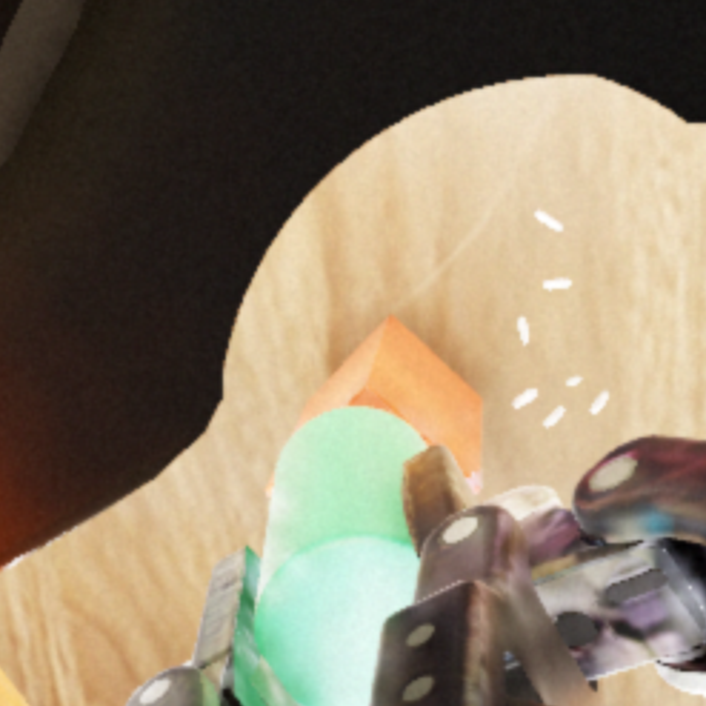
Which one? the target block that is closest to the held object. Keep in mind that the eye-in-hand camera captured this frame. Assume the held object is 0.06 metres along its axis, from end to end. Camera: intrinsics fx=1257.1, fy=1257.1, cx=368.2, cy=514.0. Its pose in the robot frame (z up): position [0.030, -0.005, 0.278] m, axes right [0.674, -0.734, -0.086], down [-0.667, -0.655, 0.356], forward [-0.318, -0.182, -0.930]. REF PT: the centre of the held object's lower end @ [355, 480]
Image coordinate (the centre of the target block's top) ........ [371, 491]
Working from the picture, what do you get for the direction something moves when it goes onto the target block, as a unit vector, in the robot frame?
[0.00, 0.00, -1.00]
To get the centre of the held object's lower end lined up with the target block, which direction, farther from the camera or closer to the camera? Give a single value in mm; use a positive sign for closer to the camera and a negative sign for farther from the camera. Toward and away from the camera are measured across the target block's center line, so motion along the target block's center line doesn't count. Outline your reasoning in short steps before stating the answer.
Leading end at [355, 480], target block at [371, 491]
Gap along the axis ≈ 3.9 mm
Pushed straight on, it lands at [357, 473]
Its miss has a component of 13.2 px closer to the camera
Scale that way ≈ 5.13 px/mm
Offset = 13.2 / 5.13 = 2.6 mm
Answer: -2.6
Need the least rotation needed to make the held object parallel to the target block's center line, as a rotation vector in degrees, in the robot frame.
[-6, -4, 0]
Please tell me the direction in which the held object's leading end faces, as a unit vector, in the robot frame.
[-0.06, 0.10, -0.99]
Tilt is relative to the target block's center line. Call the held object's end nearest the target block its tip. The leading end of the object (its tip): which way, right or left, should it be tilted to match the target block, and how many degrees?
Right, 7°
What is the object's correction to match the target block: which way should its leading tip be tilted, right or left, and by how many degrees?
Right, 7 degrees
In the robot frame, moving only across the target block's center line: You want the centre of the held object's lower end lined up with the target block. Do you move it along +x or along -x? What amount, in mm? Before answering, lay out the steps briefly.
Move right ≈ 3.4 mm, along [0.47, -0.88, 0.00]
Move farther from the camera ≈ 2.6 mm, along [-0.88, -0.47, 0.00]
x: 3.4 × 0.47 + 2.6 × -0.88 = -0.7 mm
Answer: 0.7 mm -x
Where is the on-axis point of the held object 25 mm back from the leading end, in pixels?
[358, 536]
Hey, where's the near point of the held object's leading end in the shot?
[375, 405]
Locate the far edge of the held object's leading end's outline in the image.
[336, 552]
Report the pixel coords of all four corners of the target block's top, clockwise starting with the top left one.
[367, 383], [483, 490], [376, 592], [262, 492]
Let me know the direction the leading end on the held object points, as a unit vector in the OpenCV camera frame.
[-0.03, -0.38, 0.92]
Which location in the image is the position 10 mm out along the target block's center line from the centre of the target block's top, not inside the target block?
[366, 510]
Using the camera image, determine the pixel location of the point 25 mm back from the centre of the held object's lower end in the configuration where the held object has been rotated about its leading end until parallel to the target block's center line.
[340, 532]
